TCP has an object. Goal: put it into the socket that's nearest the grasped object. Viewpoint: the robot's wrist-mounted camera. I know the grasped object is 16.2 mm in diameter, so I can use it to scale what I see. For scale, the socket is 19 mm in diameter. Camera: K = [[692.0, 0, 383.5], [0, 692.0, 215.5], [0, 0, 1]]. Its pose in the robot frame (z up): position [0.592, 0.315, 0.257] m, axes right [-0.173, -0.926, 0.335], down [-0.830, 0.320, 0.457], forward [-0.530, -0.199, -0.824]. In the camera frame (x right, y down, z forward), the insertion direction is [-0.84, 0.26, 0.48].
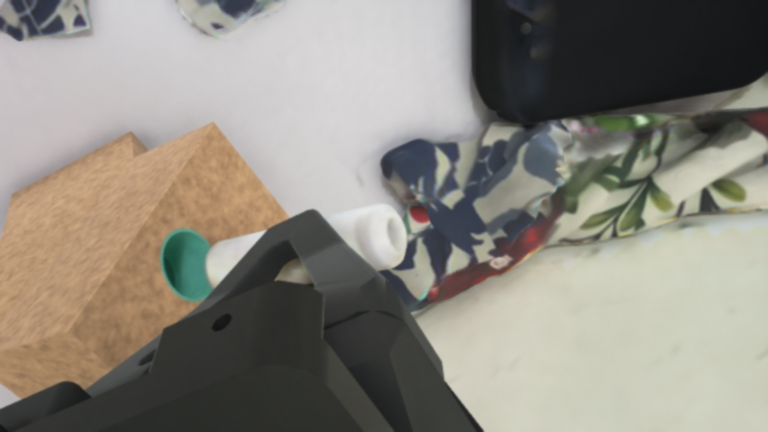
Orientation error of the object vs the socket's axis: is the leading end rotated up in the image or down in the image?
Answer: up
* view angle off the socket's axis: 45°

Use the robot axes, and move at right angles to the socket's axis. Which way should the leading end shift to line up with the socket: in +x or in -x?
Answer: +x
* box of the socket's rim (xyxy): [163, 231, 215, 298]
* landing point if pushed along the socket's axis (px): [212, 272]
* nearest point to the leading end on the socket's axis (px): [198, 262]
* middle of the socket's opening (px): [190, 264]

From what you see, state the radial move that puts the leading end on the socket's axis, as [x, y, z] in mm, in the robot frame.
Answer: [6.5, 4.6, 2.5]
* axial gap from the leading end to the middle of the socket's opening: 3.1 mm

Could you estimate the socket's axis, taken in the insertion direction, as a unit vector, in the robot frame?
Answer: [-0.33, 0.77, -0.56]

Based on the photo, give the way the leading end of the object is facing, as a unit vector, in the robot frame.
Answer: [-0.27, 0.76, -0.60]
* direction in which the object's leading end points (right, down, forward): [-0.85, 0.19, 0.48]
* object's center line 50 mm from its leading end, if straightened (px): [365, 225]

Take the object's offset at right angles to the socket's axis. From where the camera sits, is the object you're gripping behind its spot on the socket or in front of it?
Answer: Behind
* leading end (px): [220, 270]
